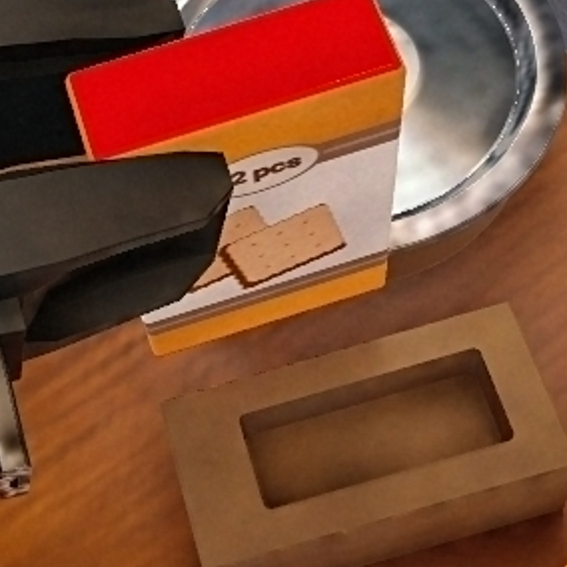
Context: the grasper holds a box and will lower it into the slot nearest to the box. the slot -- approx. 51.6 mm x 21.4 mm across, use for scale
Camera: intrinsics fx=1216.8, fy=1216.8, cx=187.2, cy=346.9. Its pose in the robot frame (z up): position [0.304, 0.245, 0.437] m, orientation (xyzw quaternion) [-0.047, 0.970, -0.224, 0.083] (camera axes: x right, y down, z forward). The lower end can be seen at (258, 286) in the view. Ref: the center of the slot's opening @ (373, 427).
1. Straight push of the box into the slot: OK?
No. Tilt the box's back end 4° away from the camera, pivoting on its lower end. Move the box 20.1 mm right and 25.5 mm toward the camera. Then slide it straight in.
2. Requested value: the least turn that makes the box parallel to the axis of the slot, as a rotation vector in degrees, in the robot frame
[3, 3, 0]
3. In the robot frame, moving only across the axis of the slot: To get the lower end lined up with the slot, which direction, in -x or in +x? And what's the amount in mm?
24.3 mm -x
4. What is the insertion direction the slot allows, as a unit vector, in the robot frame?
[0.00, 0.00, -1.00]
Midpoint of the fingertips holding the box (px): (193, 144)
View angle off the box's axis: 26°
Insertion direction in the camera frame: [0.14, 0.44, 0.89]
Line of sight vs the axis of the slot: 23°
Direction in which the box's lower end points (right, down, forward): [0.10, 0.39, 0.92]
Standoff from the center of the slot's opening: 17.0 mm
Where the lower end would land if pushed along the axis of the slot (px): (265, 325)
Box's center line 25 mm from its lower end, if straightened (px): (245, 220)
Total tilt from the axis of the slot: 4°
